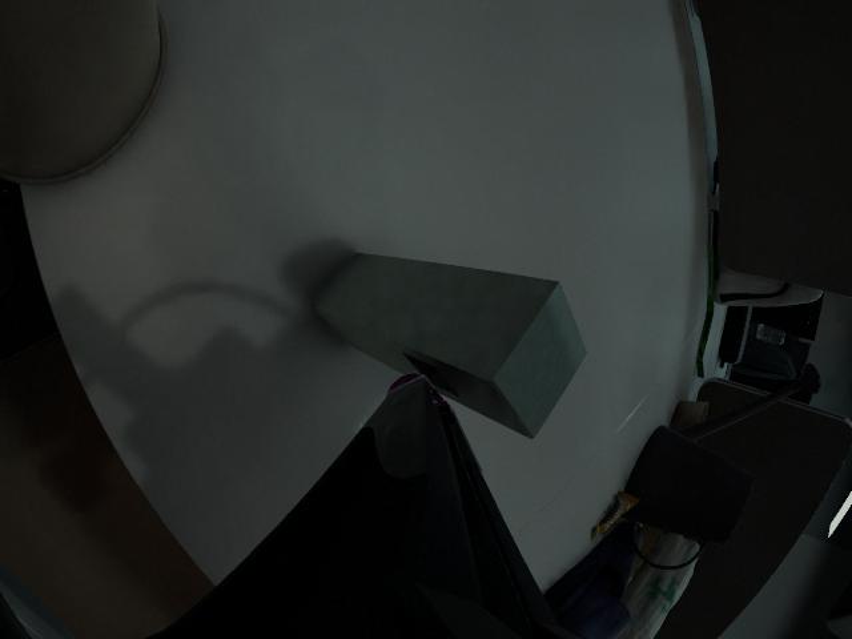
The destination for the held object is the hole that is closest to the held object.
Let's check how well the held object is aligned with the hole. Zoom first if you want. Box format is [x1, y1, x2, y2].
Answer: [360, 280, 510, 430]
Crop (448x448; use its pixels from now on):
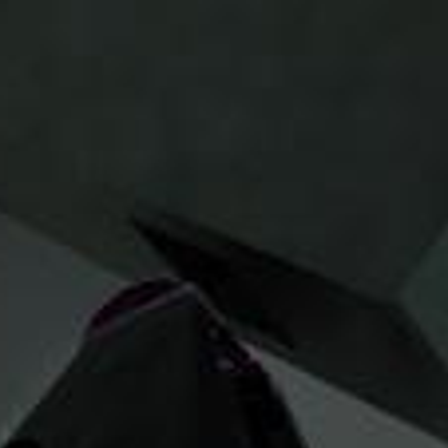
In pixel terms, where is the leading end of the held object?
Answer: (225, 327)
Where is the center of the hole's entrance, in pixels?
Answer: (213, 283)
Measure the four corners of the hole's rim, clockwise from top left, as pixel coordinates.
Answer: (122, 213), (225, 260), (304, 353), (203, 303)
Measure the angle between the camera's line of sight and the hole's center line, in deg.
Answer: 78
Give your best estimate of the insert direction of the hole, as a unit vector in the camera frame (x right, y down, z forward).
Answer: [0.61, -0.73, 0.30]
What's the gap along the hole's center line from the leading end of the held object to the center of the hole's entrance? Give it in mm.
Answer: 2.4 mm
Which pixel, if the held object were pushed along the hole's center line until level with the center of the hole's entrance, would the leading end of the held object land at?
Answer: (242, 305)
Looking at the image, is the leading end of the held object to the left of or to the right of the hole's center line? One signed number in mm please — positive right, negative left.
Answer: 3.1
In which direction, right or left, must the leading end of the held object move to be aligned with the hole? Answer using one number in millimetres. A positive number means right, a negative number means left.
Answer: -3.1
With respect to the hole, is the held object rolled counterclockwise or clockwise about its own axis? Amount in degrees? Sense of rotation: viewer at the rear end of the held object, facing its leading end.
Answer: 8° clockwise
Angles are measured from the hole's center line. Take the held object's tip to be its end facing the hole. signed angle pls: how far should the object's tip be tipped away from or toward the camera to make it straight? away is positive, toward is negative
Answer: +11°
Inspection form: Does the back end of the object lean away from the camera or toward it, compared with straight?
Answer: The back end leans 11° away from the camera.
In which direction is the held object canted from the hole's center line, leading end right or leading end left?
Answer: Right
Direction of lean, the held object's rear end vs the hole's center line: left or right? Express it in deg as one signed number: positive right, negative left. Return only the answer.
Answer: -9
